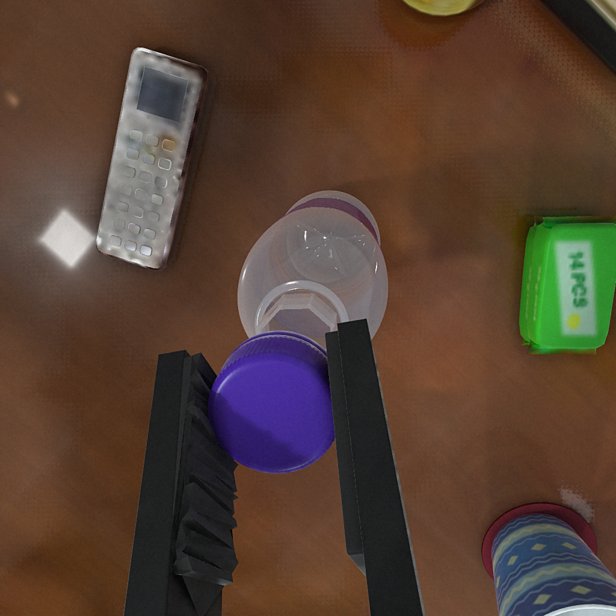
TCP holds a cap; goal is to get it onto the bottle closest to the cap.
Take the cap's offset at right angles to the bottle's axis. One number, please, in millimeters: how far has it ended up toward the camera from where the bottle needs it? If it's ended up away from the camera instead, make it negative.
-2.3 mm
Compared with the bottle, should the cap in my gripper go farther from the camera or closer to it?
It should go closer to the camera.
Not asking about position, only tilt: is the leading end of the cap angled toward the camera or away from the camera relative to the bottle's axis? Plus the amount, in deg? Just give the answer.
Toward, 1°
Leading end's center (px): (281, 386)
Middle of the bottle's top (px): (296, 342)
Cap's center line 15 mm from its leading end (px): (273, 414)
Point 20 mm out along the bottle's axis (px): (288, 367)
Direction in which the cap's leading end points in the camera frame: [0.07, -0.28, 0.96]
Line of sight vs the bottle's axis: 20°
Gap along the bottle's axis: 27.5 mm
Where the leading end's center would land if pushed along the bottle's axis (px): (293, 349)
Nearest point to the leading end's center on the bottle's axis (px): (284, 378)
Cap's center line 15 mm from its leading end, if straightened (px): (272, 413)
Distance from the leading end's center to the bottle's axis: 2.3 mm
